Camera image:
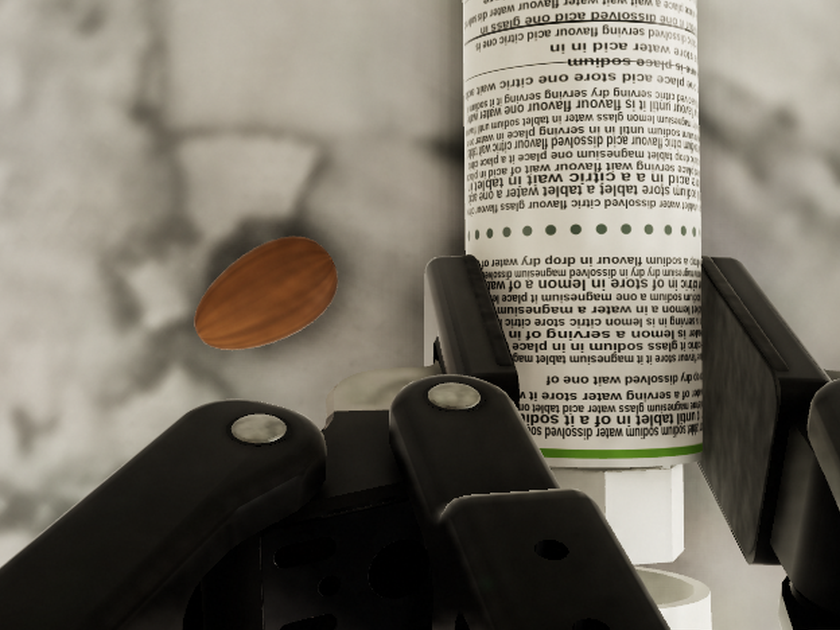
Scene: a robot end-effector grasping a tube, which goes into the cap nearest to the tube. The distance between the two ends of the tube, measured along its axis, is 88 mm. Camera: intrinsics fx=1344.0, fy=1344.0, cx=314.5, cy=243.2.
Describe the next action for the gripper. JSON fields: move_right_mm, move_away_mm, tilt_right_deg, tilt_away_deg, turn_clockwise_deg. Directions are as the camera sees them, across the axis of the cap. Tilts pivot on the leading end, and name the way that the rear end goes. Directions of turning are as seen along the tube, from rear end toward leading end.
{"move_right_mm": 0.3, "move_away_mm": 0.4, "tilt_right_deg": 0, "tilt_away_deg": 0, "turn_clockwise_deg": 0}
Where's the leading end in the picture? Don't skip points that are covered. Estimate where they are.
(586, 550)
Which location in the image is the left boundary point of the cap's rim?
(486, 580)
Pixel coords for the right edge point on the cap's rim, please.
(695, 588)
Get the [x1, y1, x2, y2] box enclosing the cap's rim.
[488, 564, 693, 607]
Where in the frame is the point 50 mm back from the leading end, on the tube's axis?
(580, 147)
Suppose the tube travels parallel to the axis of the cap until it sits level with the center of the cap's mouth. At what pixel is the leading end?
(587, 585)
